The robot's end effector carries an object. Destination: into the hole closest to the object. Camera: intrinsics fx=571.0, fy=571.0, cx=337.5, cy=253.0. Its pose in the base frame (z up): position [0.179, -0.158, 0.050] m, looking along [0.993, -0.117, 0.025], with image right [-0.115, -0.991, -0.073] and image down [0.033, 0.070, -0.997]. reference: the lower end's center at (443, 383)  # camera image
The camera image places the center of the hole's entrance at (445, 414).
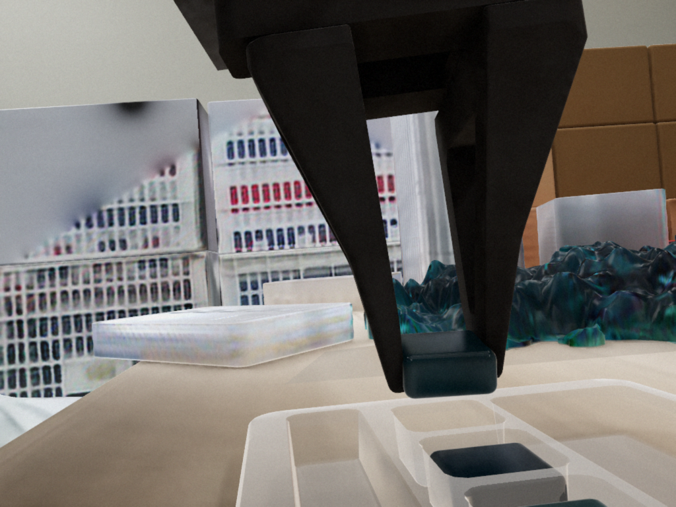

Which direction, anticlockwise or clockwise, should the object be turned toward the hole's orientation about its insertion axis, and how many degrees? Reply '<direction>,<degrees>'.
anticlockwise,6
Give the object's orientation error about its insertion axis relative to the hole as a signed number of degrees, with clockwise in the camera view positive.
6°
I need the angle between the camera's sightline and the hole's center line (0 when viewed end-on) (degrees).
75°
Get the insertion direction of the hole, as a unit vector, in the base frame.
[0.00, 0.00, -1.00]
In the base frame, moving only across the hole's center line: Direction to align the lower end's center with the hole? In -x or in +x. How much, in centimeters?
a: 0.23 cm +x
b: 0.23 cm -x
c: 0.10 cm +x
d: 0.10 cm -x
a
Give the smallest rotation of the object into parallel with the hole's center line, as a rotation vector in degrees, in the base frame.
[0, 9, 0]
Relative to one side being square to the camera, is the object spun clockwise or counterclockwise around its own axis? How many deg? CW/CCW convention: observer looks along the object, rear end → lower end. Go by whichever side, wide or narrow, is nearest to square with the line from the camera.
counterclockwise, 11°
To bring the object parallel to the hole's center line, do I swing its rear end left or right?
left
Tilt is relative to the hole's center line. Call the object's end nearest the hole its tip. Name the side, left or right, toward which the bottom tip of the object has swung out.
left
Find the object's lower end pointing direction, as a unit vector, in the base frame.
[0.15, 0.00, -0.99]
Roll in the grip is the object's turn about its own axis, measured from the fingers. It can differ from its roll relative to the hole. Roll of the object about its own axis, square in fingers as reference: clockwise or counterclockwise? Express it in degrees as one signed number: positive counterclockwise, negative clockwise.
2
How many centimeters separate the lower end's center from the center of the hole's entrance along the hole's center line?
0.79 cm
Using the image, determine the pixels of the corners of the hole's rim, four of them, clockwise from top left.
(389, 407), (473, 398), (510, 422), (411, 433)
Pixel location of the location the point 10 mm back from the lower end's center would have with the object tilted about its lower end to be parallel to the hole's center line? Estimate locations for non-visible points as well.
(439, 340)
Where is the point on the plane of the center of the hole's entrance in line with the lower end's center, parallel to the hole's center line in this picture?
(445, 417)
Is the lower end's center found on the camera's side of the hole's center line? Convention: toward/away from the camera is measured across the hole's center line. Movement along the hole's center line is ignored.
yes
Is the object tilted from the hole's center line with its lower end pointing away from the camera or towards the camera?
away
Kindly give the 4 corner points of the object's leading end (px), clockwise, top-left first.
(394, 371), (474, 366), (499, 396), (406, 402)
